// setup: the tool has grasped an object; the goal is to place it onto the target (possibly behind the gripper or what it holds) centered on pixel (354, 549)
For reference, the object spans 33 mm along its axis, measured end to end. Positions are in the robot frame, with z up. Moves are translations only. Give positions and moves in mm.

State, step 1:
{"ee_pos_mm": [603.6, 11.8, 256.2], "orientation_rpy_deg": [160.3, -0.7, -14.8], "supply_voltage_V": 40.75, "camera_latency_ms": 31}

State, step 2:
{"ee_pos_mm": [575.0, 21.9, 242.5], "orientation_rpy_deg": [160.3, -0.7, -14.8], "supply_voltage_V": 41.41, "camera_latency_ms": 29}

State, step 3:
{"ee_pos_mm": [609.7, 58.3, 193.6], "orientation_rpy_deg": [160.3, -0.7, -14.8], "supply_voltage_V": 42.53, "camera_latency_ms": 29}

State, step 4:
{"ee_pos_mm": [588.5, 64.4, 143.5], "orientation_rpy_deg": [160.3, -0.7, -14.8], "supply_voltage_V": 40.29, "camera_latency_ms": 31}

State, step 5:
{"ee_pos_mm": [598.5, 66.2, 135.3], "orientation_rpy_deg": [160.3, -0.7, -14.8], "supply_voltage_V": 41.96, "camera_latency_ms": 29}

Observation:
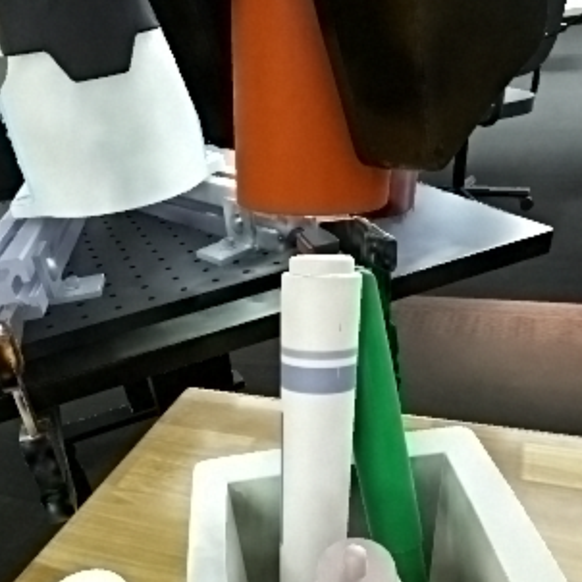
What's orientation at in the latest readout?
[160.3, -0.7, -14.8]
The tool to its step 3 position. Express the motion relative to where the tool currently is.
[11.2, -7.9, 58.3]
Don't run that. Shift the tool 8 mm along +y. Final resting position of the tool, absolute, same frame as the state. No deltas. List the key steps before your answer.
Now at [598.5, 66.2, 135.3]
Move by [0.0, 8.0, 0.0]
x: 598.5 + 0.0 = 598.5
y: 66.2 + 8.0 = 74.2
z: 135.3 + 0.0 = 135.3
So: [598.5, 74.2, 135.3]
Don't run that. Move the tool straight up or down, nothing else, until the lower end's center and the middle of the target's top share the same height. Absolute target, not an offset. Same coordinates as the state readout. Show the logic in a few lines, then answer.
Now at [598.5, 66.2, 135.3]
Move by [0.0, 0.0, -46.5]
x: 598.5 + 0.0 = 598.5
y: 66.2 + 0.0 = 66.2
z: 135.3 - 46.5 = 88.8
So: [598.5, 66.2, 88.8]
